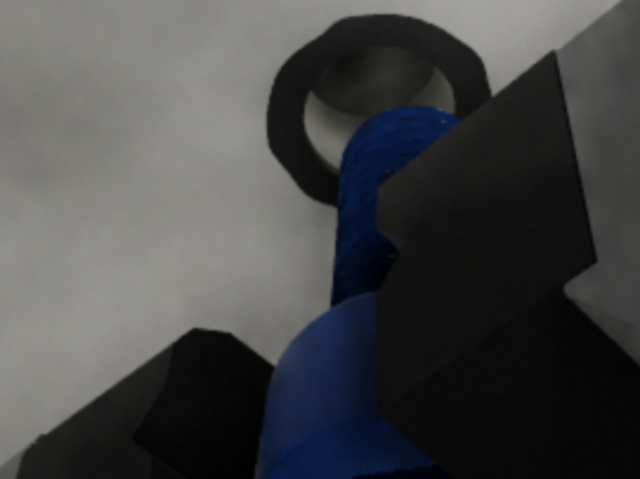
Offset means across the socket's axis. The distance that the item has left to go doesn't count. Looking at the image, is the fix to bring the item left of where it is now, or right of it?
The fix is to bring it left.
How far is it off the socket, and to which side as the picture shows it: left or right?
1.3 mm to the right
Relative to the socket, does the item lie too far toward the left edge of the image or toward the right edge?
It lies too far toward the right edge.
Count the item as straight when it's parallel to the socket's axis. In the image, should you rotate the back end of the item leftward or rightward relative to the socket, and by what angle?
Rightward, 7.3°
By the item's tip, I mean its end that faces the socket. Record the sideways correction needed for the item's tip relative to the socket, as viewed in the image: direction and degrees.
Left, 7.3°
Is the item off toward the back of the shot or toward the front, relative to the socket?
Toward the back
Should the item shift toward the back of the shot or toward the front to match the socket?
Toward the front
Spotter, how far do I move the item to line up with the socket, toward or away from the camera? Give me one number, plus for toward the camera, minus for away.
+1.8 mm
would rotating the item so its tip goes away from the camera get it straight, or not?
yes
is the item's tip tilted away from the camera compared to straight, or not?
no
